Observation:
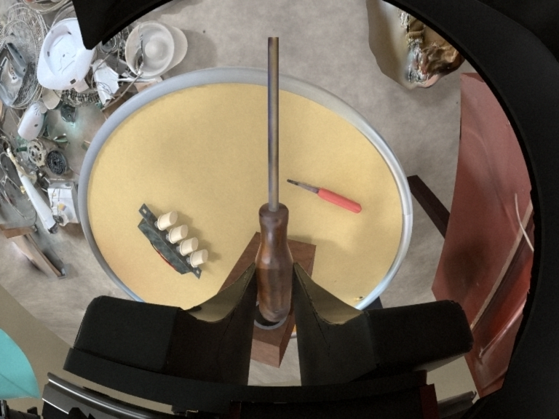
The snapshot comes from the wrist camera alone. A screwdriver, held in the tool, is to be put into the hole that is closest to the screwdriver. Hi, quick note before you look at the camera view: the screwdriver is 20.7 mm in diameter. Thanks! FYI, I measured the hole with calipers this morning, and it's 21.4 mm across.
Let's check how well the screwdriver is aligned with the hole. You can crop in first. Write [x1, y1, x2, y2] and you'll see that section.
[210, 220, 330, 340]
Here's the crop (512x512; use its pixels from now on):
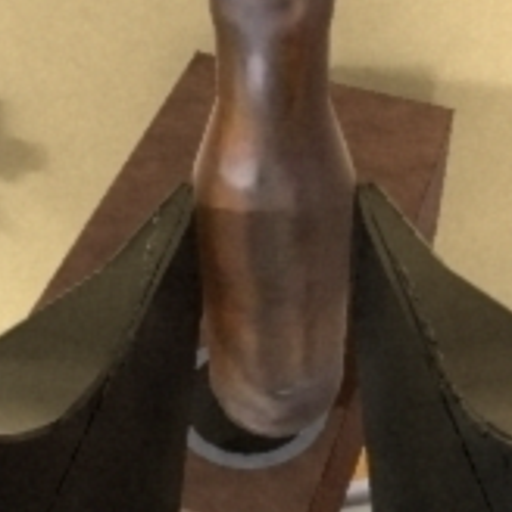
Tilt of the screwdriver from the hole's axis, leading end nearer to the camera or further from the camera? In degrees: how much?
Nearer, 2°
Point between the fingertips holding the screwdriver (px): (274,173)
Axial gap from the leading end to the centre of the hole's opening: 4.9 mm
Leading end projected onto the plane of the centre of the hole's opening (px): (276,409)
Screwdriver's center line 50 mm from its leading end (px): (273,178)
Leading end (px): (276,394)
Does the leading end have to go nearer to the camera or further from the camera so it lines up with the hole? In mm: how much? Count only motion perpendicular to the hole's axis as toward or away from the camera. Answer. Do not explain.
Further, 2.1 mm
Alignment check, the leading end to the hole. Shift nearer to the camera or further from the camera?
Further
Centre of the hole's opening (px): (248,399)
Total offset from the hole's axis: 5.0 mm
